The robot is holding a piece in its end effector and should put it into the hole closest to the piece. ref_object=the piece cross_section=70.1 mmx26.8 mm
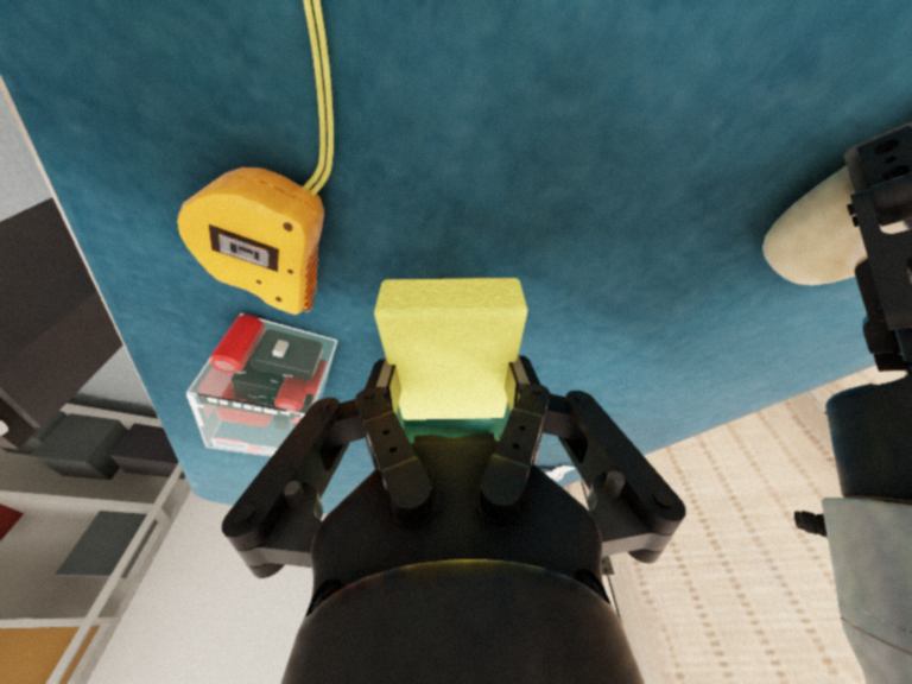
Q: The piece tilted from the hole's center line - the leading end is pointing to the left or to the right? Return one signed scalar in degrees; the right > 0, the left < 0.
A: 10
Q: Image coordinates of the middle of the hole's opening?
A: (451, 434)
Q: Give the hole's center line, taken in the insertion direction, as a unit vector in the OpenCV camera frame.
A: [-0.16, 0.66, 0.74]
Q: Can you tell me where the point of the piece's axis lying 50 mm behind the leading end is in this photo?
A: (452, 358)
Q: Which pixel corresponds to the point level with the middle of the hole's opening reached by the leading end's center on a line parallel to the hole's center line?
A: (448, 419)
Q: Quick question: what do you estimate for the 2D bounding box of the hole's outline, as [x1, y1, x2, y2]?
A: [400, 413, 499, 456]
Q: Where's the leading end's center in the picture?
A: (453, 403)
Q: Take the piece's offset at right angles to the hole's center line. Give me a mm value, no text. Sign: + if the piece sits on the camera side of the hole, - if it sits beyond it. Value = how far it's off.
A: -11
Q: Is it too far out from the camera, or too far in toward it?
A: Too far out from the camera, 11 mm.
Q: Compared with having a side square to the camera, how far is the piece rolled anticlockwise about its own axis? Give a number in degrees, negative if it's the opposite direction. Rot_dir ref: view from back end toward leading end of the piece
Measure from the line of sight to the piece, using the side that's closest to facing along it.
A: 0
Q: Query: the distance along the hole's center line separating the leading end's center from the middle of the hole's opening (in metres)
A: 0.025 m
